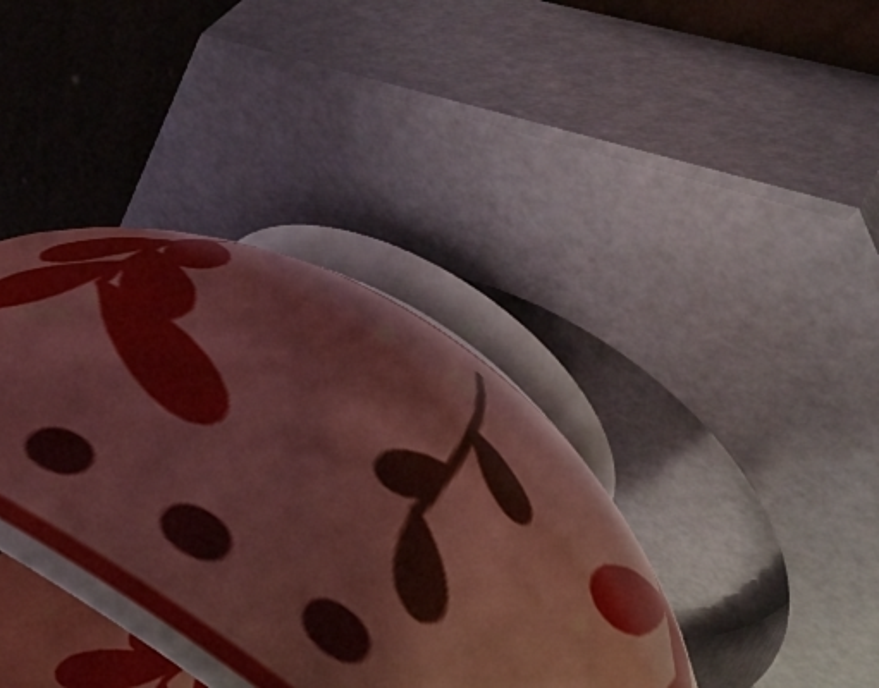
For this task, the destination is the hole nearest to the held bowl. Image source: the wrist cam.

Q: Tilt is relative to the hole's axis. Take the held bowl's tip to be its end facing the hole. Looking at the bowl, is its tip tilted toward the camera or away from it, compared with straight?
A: toward

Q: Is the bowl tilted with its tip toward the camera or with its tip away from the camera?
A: It's tilted 7° with its tip toward the camera.

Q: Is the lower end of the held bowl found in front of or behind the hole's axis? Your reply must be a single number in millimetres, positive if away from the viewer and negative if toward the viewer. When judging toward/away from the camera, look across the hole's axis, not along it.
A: -16

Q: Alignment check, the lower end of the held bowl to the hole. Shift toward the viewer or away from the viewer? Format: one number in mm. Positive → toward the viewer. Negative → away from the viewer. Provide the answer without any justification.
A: -16
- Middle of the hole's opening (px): [486, 511]
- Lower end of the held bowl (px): [401, 399]
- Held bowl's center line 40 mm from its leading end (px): [216, 667]
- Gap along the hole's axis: 5 mm
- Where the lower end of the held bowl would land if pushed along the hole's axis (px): [420, 374]
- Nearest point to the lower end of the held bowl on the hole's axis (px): [469, 537]
